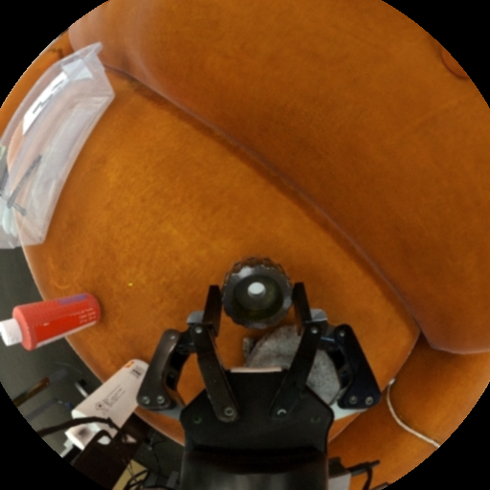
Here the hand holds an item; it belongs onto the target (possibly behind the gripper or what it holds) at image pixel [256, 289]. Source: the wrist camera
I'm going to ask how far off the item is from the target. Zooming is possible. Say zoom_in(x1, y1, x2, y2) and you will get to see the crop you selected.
zoom_in(210, 230, 310, 330)
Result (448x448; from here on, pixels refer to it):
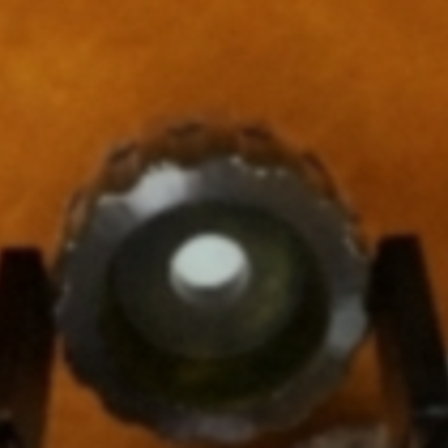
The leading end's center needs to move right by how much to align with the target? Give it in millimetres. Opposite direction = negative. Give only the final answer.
0.9
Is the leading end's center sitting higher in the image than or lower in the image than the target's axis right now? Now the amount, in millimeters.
Higher, 4.9 mm
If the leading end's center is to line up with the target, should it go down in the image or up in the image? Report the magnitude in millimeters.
Down, 4.9 mm
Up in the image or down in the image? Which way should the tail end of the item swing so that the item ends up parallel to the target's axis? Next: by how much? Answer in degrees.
Up, 10 degrees
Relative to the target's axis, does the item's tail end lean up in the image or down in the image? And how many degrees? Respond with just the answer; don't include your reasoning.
Down, 10 degrees
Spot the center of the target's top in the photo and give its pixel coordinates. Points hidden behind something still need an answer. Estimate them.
(210, 267)
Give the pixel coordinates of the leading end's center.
(207, 250)
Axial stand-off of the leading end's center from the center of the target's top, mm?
Can't tell exactly when looking along the axis: roughly 0 to 11 mm. A look from the side would help.
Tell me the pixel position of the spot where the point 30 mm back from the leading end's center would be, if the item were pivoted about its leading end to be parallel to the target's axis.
(210, 280)
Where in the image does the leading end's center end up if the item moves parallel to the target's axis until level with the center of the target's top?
(207, 245)
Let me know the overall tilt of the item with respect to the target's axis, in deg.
10 degrees
